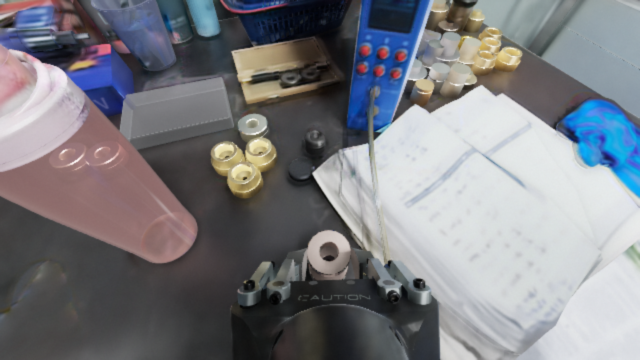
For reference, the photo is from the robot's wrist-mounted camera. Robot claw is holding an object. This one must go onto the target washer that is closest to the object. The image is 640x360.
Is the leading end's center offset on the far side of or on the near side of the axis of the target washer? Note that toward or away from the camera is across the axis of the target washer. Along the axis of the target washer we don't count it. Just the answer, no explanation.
far side

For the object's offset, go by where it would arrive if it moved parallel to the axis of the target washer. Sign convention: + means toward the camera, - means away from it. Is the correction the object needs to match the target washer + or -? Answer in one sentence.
The correction is +.

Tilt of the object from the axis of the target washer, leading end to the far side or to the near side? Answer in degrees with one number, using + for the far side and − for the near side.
5

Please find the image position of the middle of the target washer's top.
(328, 263)

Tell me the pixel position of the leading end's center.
(328, 254)

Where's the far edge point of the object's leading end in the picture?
(331, 234)

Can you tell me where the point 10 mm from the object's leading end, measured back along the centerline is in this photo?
(328, 252)

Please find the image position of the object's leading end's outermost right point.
(350, 257)

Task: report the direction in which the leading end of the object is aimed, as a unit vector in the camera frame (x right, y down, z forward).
[0.02, 0.49, 0.87]

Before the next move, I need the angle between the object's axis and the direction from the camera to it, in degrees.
12

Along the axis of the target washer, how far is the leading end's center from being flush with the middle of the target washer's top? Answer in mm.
Unclear from this far: probably 6 to 33 mm. A closer look would help.

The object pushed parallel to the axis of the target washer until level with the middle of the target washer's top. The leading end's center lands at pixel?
(328, 260)

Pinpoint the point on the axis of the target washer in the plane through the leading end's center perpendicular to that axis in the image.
(329, 258)
